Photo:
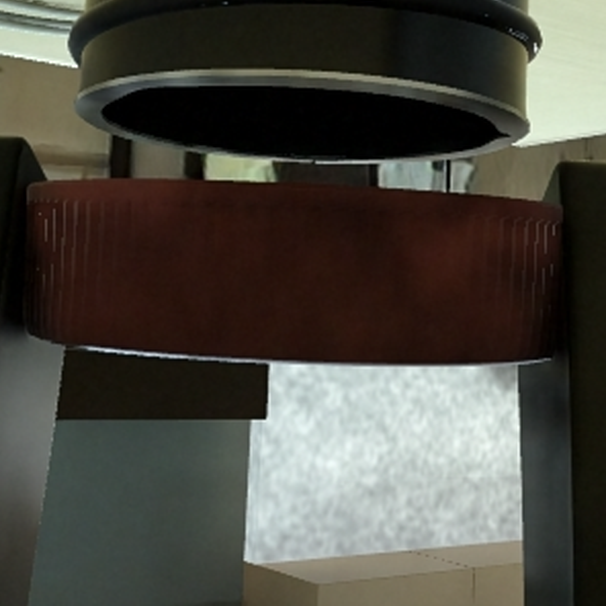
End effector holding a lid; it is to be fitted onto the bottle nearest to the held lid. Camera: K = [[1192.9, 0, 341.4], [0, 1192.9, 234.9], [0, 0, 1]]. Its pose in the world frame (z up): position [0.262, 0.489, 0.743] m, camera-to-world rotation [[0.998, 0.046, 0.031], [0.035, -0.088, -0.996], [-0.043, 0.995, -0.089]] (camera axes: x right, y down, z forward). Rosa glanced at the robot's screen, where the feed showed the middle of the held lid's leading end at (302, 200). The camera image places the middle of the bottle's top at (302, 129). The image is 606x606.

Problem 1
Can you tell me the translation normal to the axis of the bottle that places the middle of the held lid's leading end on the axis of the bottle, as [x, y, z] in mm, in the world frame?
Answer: [-0.2, -0.5, 0.0]
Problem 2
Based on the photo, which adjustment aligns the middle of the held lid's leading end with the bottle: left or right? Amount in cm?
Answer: Left, 0.02 cm
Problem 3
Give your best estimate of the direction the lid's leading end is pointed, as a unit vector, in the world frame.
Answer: [0.00, 0.07, -1.00]
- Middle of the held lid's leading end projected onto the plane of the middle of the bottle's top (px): (305, 128)
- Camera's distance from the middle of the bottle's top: 9.3 cm
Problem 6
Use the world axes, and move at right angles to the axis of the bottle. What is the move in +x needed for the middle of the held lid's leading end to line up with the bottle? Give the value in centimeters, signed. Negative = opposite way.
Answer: -0.02
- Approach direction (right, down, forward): [0.04, -1.00, 0.09]
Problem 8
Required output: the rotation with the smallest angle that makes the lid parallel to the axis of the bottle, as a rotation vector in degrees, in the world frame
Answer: [-4, 0, 0]
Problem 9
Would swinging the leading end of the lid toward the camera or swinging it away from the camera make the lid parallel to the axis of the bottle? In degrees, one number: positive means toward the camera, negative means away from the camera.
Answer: -3.7
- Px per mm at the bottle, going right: 12.9
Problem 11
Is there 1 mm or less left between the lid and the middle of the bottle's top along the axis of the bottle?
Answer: No
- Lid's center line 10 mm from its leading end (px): (296, 330)
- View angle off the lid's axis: 87.0°
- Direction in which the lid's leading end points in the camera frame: [0.04, -1.00, 0.02]
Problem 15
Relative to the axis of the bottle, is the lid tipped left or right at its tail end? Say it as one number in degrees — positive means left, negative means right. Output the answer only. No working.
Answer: -0.2
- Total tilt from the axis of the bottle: 3.7°
